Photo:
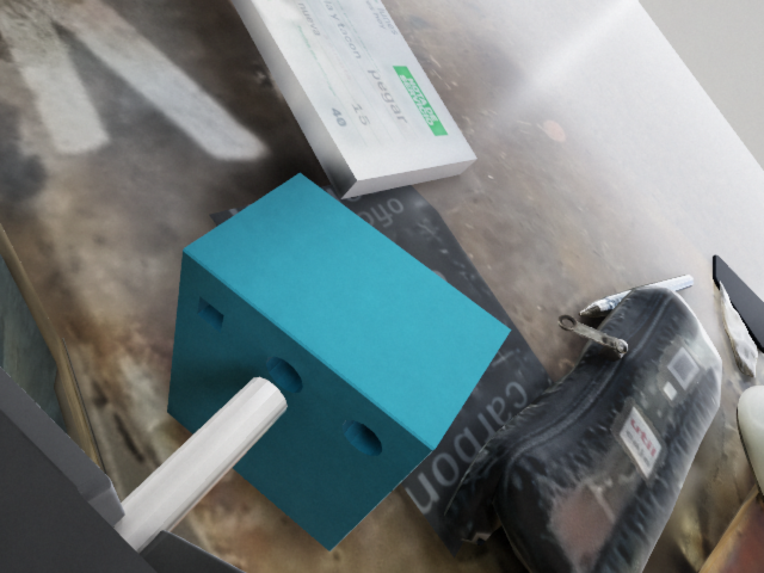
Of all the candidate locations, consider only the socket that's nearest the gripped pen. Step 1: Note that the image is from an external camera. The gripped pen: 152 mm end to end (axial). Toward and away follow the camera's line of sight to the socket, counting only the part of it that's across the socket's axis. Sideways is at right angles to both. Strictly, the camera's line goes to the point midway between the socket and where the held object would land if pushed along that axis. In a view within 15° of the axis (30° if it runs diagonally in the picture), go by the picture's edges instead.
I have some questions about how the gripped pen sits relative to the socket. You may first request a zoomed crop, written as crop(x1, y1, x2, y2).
crop(170, 300, 360, 490)
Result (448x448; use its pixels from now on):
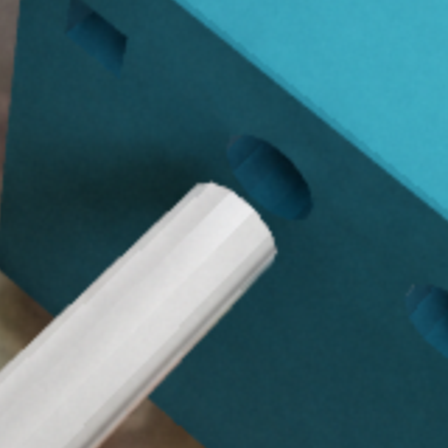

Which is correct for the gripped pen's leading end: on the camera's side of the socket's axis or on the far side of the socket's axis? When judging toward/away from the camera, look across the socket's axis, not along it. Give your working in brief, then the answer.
Leading end at (234, 224), socket at (269, 177)
Gap along the axis ≈ 7.6 mm
Pushed straight in, it lands at (285, 172)
Its miss has a component of 15.0 px towards the camera
Scale that way ≈ 4.98 px/mm
Offset = 15.0 / 4.98 = 3.0 mm
Answer: Camera's side

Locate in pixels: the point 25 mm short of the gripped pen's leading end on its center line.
(31, 428)

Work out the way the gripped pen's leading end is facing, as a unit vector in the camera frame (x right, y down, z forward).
[0.54, -0.54, 0.65]

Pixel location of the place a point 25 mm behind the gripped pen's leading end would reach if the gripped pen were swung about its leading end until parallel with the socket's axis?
(33, 428)

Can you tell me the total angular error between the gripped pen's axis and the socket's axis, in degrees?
1°
